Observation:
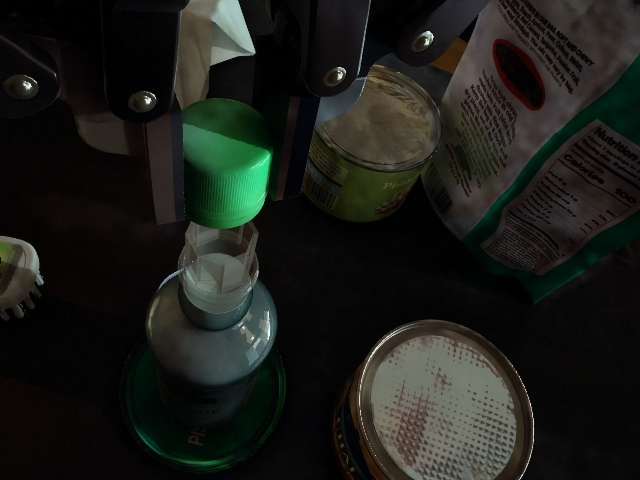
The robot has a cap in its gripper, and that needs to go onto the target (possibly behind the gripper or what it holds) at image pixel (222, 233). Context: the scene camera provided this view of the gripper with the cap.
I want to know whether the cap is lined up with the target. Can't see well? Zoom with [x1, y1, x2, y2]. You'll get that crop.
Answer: [80, 70, 300, 290]
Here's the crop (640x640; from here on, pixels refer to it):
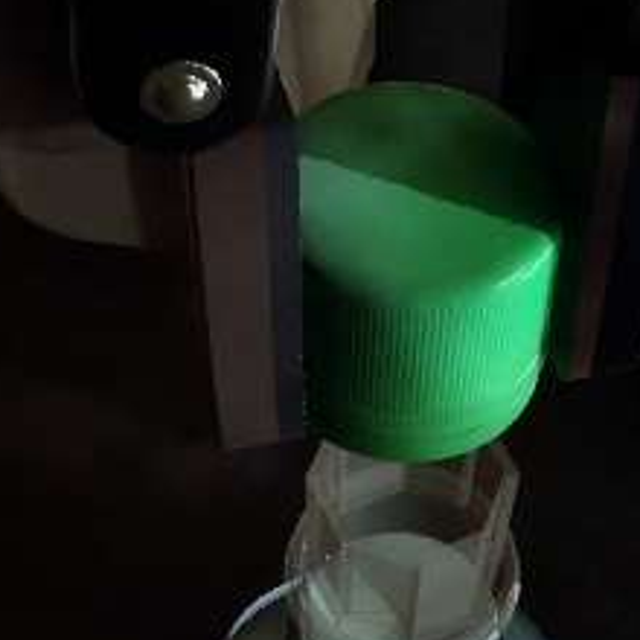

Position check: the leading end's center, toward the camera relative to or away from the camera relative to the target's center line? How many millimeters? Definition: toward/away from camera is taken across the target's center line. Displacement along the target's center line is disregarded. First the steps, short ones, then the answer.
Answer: Leading end at (405, 353), target at (414, 475)
Gap along the axis ≈ 12.5 mm
Pushed straight on, it lands at (399, 423)
Its miss has a component of 50.2 px away from the camera
Scale that way ≈ 8.7 px/mm
Offset = 50.2 / 8.7 = 5.8 mm
Final answer: 5.8 mm away

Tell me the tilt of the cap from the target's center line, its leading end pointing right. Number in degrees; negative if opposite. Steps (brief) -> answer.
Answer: Leading end at (405, 353)
20 mm back along its center line: (412, 204)
If it were straight, that would be at (417, 216)
The difference has a component of 5.9 px left
At about 12.34 px/mm, that's 5.9 / 12.34 = 0.5 mm
Its back end leans asin(0.5 / 20) = 1° that way, so its leading end points right
Final answer: 1

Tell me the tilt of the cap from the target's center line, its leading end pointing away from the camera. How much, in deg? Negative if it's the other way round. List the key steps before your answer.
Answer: If it were straight, the cap would be seen about 34° from end-on
It's seen about 38° from end-on
Its back end leans 38 - 34 = 4° away from the camera, so its leading end points toward the camera
Final answer: -4

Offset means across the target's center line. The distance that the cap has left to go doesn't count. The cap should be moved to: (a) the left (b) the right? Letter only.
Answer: b

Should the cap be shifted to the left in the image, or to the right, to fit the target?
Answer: It should be shifted to the right.
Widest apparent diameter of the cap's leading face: 272 px
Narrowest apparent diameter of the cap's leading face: 211 px
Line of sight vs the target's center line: 30 deg
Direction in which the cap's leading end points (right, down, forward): [-0.18, 0.54, 0.82]
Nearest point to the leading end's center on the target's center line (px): (421, 407)
